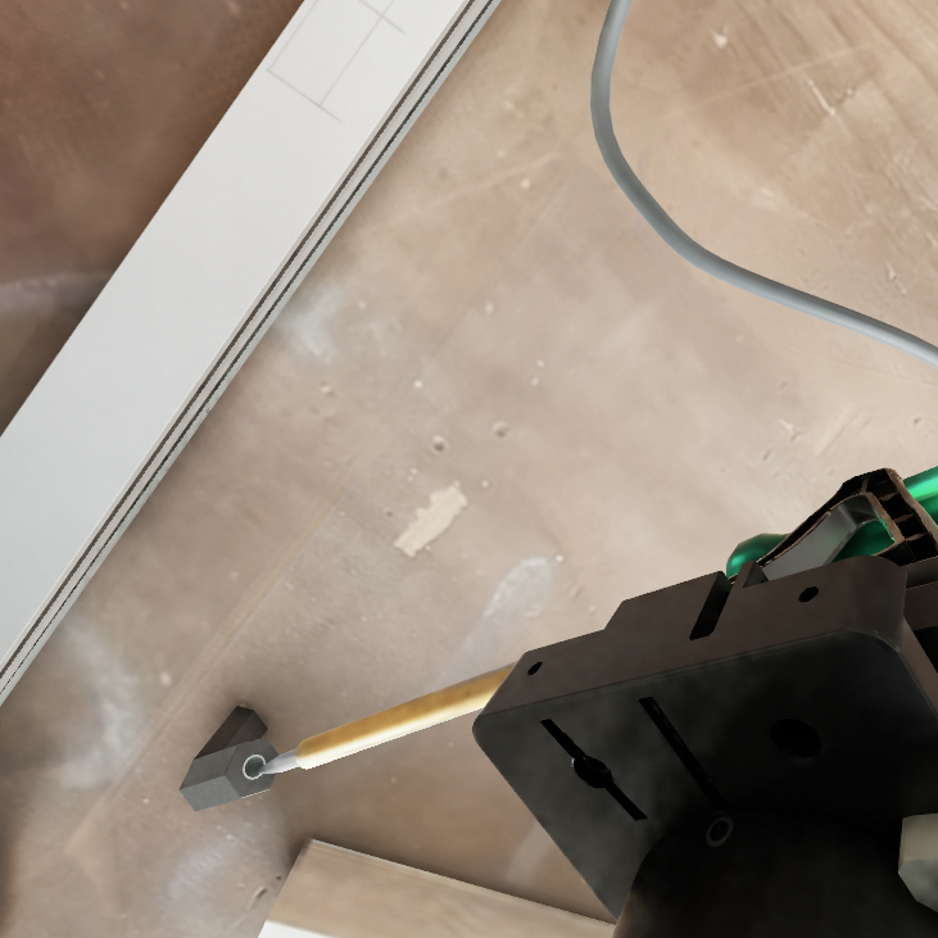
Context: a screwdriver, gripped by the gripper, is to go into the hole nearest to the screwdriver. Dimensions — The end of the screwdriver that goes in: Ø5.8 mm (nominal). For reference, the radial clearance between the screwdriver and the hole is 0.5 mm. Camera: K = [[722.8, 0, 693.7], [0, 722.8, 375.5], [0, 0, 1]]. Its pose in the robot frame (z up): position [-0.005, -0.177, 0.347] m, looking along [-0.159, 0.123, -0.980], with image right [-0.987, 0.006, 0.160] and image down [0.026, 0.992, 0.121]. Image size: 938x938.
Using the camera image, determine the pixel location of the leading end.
x=260, y=770
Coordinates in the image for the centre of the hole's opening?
x=254, y=766
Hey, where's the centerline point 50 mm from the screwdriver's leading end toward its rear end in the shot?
x=354, y=736
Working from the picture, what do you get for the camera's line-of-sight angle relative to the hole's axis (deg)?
28.9°
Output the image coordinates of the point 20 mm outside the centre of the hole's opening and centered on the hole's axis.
x=286, y=756
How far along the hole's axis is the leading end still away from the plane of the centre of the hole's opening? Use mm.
2.3 mm
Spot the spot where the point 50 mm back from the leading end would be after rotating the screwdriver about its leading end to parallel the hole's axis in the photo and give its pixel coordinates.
x=346, y=744
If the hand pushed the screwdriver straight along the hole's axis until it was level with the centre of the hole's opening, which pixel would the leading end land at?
x=256, y=772
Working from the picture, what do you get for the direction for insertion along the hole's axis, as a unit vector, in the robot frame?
[0.75, 0.45, -0.49]
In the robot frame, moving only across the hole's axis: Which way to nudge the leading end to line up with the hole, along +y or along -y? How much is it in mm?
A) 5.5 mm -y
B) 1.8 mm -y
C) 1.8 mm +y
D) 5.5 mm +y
B
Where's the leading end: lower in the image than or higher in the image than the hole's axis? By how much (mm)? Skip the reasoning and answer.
lower, 1.9 mm
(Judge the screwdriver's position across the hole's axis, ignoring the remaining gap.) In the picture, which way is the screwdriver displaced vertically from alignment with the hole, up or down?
Down
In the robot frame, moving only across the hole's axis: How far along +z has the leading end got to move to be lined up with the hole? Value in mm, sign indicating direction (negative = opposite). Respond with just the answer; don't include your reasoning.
-0.4
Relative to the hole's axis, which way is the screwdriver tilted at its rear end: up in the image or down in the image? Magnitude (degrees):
up, 1.7°
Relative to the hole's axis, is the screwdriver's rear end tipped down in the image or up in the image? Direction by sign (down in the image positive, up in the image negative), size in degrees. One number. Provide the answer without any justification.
-1.7
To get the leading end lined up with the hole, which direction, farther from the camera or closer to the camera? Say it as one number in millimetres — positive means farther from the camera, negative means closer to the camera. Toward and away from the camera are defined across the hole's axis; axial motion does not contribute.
-0.6
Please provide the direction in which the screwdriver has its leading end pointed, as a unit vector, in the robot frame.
[0.79, 0.45, -0.42]
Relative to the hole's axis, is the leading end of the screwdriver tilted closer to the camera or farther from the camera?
closer
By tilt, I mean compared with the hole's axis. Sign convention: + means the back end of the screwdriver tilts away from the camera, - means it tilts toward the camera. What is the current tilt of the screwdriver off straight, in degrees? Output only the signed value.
+4.0
